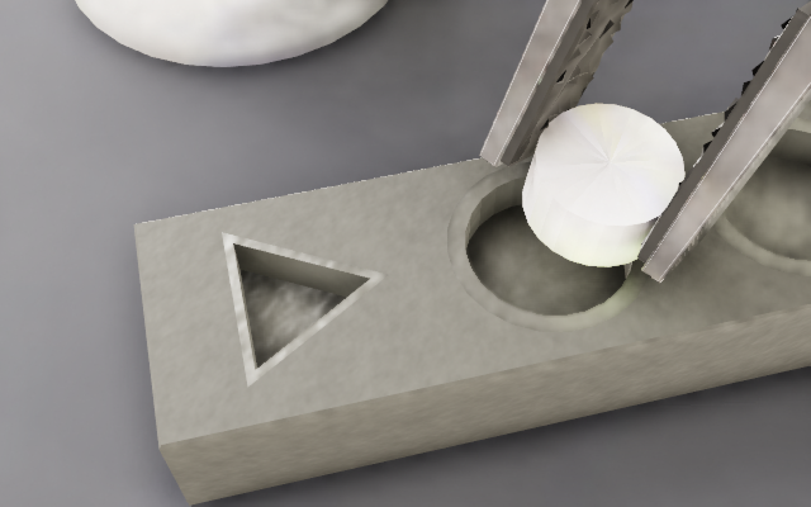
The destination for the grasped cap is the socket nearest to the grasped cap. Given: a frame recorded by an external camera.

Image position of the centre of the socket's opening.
(549, 242)
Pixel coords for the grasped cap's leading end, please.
(592, 210)
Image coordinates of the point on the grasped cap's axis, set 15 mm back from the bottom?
(608, 166)
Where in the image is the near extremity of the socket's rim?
(532, 313)
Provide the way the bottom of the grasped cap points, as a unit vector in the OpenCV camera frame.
[-0.05, 0.51, 0.86]
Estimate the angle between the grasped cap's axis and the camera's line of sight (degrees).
35.1°
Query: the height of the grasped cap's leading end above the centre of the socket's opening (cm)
0.20 cm
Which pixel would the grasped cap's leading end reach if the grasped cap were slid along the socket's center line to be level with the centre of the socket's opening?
(590, 215)
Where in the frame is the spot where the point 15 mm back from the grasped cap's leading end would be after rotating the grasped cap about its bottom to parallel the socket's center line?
(604, 164)
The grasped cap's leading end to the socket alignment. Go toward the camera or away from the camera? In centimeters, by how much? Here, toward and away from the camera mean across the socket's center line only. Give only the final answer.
toward, 0.85 cm
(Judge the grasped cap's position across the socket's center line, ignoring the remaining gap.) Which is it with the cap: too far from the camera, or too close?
Too far from the camera, 8.5 mm.
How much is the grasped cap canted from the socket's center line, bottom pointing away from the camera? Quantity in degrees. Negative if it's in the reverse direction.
+1.5
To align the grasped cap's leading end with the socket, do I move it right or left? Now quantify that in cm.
left, 0.69 cm
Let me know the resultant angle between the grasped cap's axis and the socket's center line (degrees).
3.8°
